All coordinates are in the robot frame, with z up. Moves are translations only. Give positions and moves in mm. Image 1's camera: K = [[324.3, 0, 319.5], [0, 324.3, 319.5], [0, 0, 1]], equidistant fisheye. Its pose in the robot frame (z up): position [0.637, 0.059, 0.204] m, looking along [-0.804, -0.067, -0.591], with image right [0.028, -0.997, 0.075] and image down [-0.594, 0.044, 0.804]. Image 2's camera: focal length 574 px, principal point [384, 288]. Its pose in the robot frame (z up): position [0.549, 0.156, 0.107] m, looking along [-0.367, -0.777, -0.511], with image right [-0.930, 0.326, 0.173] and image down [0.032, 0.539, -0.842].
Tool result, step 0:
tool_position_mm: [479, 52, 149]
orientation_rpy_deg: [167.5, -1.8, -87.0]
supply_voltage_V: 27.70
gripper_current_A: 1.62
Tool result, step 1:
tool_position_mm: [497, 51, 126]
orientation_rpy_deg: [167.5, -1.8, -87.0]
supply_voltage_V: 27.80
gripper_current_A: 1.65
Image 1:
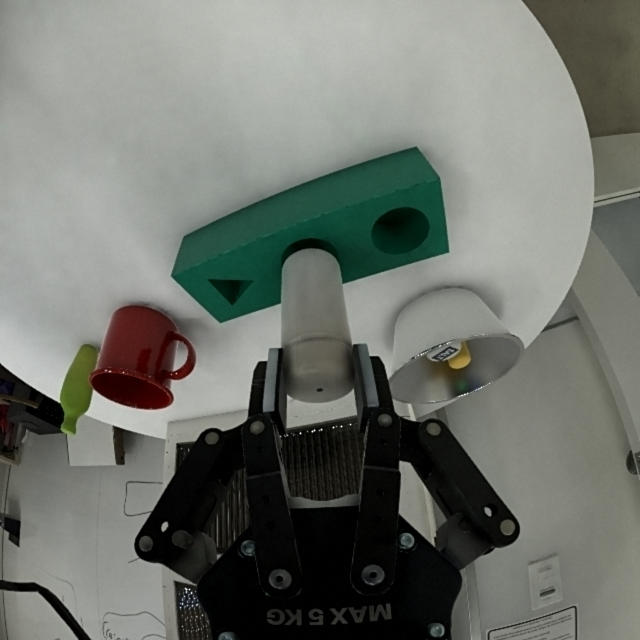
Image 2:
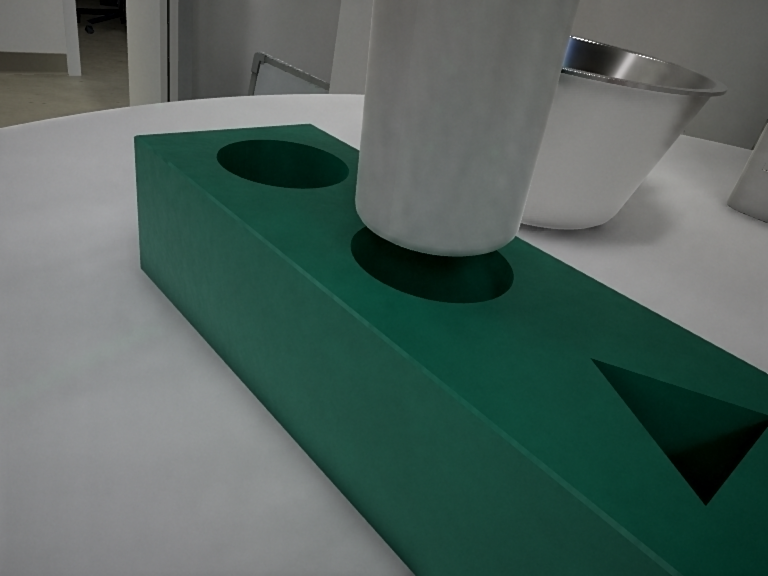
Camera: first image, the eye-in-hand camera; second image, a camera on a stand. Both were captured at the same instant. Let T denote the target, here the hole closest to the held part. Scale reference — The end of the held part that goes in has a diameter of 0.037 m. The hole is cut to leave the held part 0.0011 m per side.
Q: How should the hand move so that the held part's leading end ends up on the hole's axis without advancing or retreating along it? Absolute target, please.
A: [495, 51, 126]
